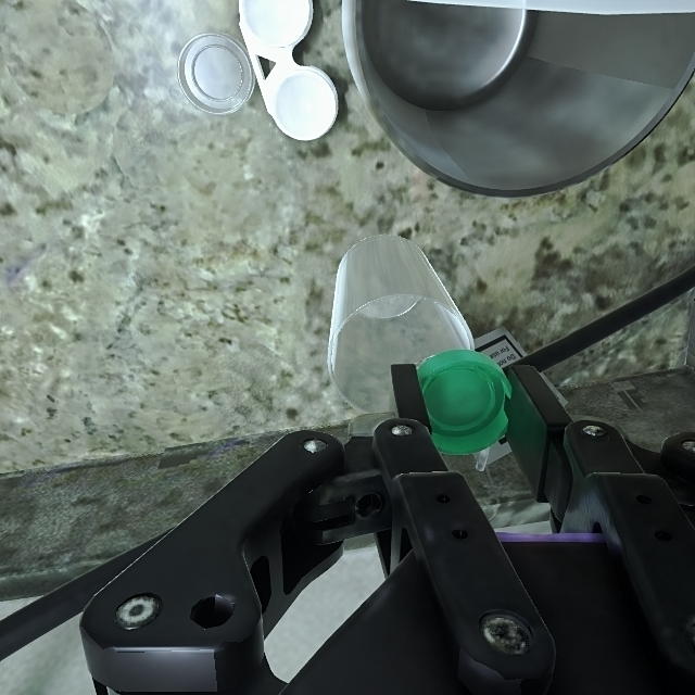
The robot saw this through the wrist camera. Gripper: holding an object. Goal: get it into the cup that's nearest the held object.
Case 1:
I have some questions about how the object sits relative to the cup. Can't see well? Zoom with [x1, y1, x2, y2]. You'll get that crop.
[350, 190, 670, 510]
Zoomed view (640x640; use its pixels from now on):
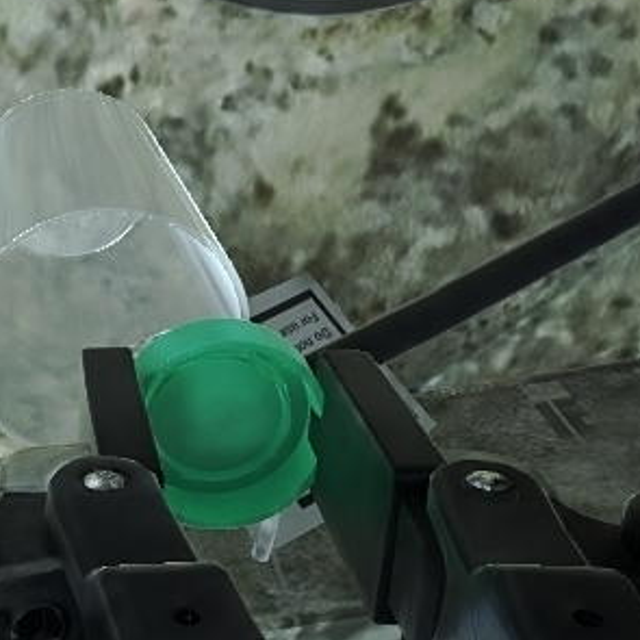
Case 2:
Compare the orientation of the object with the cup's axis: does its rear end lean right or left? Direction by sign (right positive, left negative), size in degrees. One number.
0
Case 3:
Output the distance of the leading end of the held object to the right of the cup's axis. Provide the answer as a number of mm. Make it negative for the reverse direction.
14.4
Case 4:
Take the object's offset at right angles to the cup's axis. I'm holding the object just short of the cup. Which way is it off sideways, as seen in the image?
Right.
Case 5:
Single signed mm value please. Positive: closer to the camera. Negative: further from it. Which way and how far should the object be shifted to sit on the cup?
-5.2
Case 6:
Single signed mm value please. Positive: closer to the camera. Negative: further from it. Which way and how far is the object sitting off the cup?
5.2
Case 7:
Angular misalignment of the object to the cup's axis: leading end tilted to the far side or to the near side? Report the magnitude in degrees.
Far side, 8 deg
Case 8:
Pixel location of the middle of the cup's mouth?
(103, 341)
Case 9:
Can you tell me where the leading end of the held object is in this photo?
(214, 409)
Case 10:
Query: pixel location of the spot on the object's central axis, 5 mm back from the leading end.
(219, 424)
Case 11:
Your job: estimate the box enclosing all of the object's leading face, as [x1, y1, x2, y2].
[113, 316, 316, 497]
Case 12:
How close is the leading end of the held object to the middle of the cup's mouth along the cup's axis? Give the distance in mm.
35.6 mm
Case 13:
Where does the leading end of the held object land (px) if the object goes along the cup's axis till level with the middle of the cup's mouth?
(174, 295)
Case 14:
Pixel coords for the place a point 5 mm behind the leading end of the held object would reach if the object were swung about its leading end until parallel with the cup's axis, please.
(221, 428)
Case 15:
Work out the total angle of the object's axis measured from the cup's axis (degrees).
8 deg
